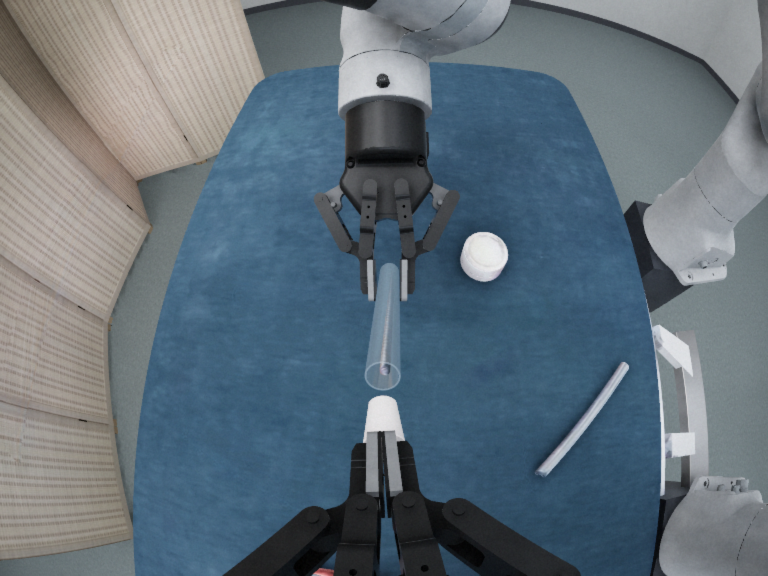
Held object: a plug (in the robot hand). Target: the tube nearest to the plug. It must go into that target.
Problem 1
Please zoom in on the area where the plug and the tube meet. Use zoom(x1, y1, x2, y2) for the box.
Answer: zoom(300, 340, 420, 460)
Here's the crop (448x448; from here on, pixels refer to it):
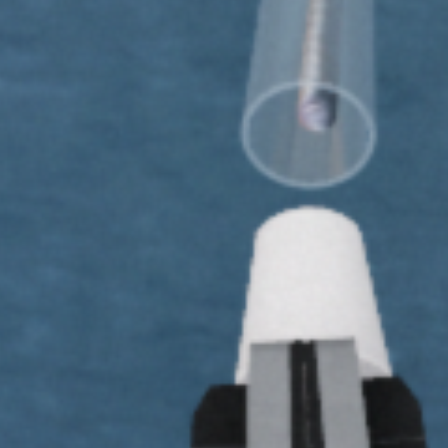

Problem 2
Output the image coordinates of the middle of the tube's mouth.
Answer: [308, 137]

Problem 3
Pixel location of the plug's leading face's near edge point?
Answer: [311, 204]

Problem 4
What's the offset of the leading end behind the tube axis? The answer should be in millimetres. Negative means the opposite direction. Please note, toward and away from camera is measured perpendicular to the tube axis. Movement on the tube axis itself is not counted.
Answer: 4

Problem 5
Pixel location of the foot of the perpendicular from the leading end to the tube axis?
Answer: [303, 214]

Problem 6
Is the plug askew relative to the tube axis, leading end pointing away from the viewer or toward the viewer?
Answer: toward

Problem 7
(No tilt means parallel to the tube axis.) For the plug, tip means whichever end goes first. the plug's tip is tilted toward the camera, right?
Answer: yes

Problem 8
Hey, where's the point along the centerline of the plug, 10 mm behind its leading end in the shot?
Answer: [310, 292]

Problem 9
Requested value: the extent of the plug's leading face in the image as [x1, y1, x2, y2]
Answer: [255, 204, 360, 264]

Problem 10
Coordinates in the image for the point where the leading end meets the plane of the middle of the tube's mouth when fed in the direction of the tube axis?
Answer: [312, 158]

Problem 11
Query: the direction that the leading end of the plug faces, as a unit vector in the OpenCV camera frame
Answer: [-0.03, -0.58, 0.82]

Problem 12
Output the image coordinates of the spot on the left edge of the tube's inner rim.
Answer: [248, 134]
